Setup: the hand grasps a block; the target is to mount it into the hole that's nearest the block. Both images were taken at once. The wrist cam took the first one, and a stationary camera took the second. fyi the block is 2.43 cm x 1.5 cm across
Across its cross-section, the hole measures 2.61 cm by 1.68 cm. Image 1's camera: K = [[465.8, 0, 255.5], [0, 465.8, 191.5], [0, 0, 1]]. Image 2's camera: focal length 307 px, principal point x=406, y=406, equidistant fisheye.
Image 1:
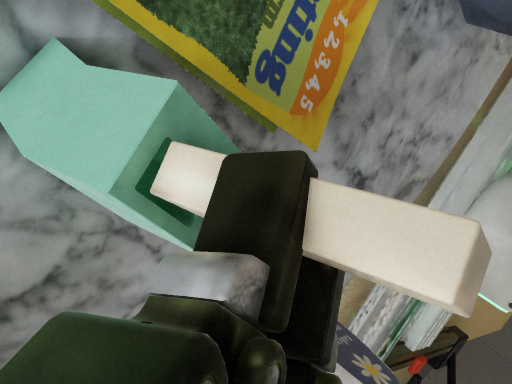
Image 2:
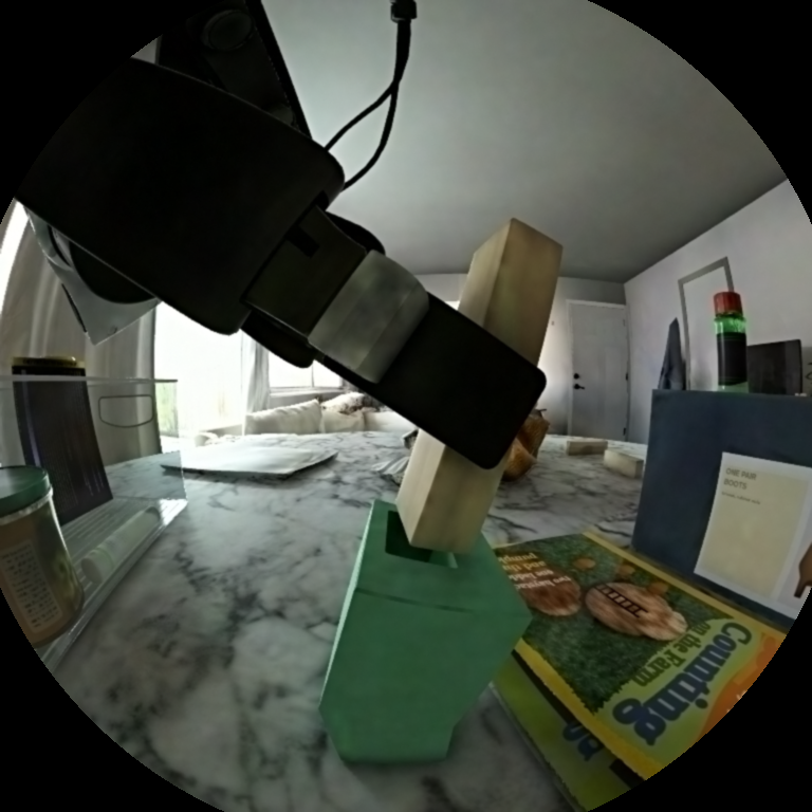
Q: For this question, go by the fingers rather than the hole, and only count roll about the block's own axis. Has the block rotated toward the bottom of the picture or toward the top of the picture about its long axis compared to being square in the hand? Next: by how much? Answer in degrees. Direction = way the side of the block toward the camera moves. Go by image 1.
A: down, 11 degrees
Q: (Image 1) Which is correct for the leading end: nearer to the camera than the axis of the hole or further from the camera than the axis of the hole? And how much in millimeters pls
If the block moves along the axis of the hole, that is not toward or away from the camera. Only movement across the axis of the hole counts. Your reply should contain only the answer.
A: further, 0.1 mm
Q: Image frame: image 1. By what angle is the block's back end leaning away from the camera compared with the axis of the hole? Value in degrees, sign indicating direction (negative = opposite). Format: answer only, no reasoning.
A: +1
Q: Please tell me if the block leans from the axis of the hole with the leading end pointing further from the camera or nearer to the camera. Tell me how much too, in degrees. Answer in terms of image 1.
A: nearer, 1 degree
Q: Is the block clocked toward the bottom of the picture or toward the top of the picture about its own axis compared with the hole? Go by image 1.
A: down
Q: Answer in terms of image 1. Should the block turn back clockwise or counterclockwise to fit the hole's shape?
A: clockwise
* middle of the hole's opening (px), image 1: x=179, y=185
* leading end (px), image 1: x=188, y=181
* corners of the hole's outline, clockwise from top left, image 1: x=167, y=135, x=216, y=181, x=189, y=228, x=133, y=188
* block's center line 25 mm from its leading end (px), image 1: x=257, y=204
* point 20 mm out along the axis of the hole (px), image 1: x=230, y=203
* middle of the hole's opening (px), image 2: x=418, y=536
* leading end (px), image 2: x=428, y=527
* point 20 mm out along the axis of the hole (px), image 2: x=442, y=464
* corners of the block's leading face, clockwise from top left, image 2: x=394, y=502, x=441, y=513, x=470, y=556, x=409, y=547
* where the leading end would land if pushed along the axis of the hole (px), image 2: x=425, y=536
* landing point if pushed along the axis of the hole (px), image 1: x=181, y=178
